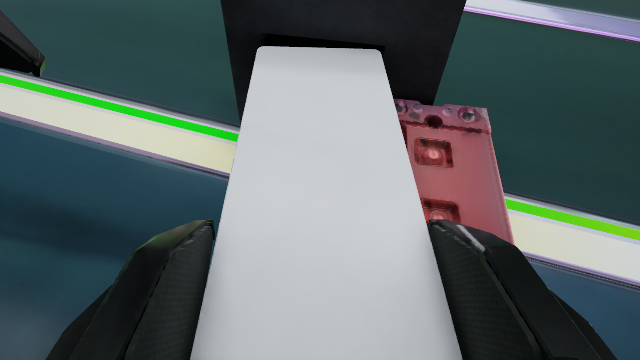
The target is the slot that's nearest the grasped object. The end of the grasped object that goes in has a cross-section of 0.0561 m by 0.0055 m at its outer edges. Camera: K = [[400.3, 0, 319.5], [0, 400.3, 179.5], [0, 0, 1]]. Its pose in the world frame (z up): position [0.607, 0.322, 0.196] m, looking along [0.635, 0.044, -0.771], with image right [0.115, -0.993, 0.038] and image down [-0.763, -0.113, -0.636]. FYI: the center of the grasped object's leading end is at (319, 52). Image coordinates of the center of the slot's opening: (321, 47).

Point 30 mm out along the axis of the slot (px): (312, 85)
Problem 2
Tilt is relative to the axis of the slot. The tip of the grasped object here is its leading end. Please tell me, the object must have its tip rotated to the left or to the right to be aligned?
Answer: To the right.
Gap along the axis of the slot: 0.0060 m
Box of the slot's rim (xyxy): [260, 33, 385, 59]
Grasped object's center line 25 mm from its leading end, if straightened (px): (311, 85)
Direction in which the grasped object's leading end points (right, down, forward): [-0.01, -0.69, 0.72]
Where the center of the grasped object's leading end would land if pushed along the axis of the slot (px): (320, 45)
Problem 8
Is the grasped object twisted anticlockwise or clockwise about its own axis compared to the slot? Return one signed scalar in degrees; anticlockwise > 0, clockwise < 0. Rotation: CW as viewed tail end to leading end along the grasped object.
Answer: 0.4
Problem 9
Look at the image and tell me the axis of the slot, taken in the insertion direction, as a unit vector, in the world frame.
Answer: [1.00, -0.02, 0.00]
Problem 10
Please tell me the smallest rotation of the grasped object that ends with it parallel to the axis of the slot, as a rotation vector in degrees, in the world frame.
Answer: [0, -7, -8]
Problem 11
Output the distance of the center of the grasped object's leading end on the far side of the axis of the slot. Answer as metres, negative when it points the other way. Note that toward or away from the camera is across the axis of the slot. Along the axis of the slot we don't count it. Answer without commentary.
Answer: -0.0008
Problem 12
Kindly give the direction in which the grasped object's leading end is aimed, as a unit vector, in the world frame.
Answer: [0.99, 0.12, -0.12]
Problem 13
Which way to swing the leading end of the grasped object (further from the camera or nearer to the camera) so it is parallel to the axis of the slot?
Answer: Nearer
